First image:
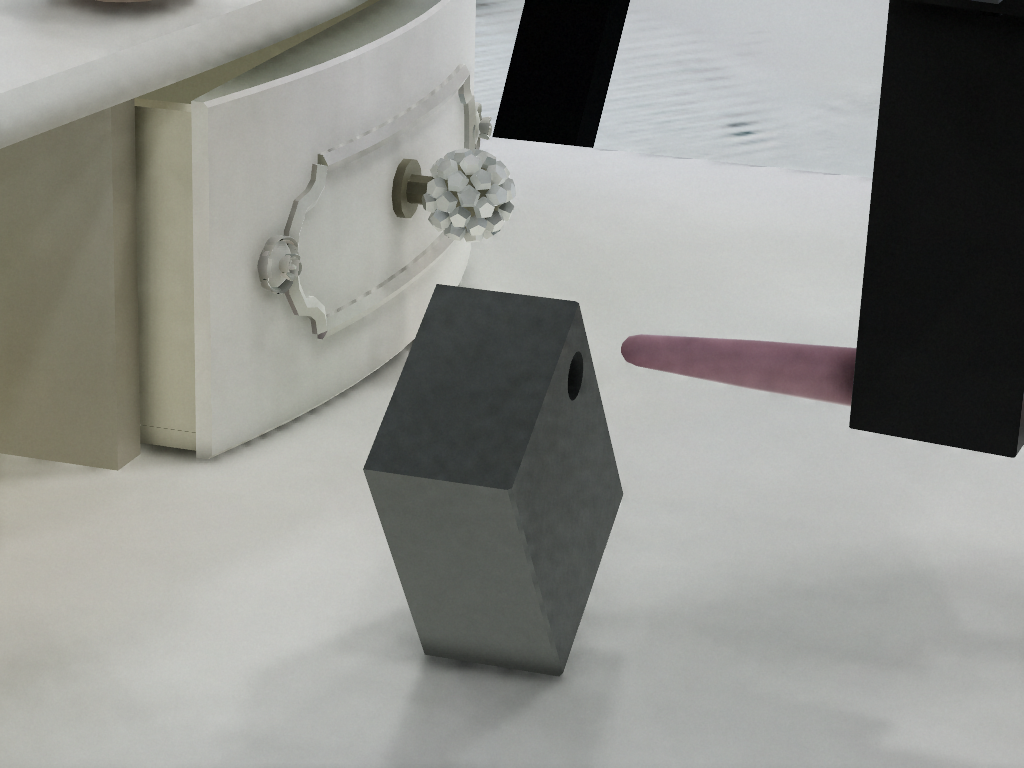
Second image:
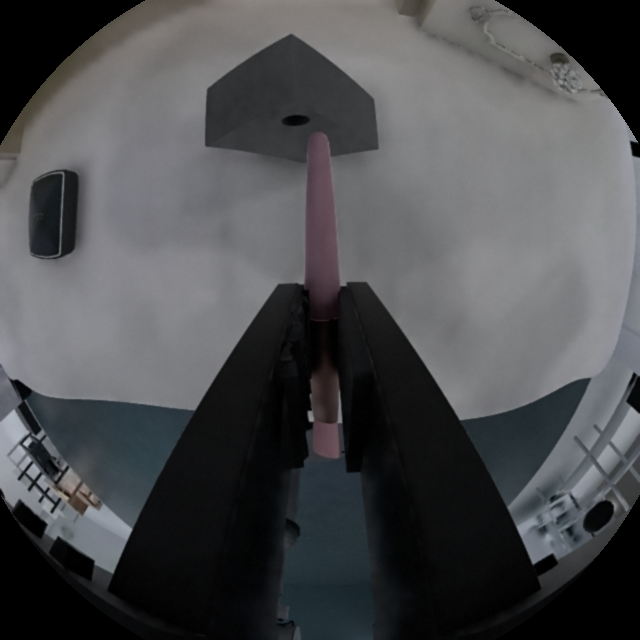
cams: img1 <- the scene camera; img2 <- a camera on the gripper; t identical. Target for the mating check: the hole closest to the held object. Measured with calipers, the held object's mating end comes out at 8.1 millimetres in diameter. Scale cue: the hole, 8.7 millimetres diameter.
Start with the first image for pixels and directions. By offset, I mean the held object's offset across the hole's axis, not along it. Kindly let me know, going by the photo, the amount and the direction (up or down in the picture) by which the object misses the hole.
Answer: Up, 6 mm

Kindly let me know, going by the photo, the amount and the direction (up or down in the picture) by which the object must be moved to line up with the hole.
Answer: Down, 6 mm

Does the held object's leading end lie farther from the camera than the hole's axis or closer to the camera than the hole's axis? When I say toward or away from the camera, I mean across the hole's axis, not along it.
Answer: Farther

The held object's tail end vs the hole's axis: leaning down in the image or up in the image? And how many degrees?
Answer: 0 degrees
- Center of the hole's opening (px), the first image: (575, 375)
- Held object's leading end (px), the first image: (622, 348)
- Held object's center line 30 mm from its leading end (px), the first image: (786, 368)
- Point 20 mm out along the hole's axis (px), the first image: (684, 390)
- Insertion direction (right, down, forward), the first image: [-0.94, -0.13, 0.31]
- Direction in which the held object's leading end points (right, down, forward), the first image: [-0.94, -0.12, 0.33]
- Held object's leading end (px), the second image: (318, 133)
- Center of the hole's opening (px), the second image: (295, 120)
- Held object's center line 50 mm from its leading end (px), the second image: (322, 301)
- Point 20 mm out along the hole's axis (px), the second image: (298, 180)
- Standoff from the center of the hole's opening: 7 mm
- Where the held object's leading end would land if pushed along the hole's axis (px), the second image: (317, 113)
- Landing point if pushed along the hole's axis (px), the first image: (587, 343)
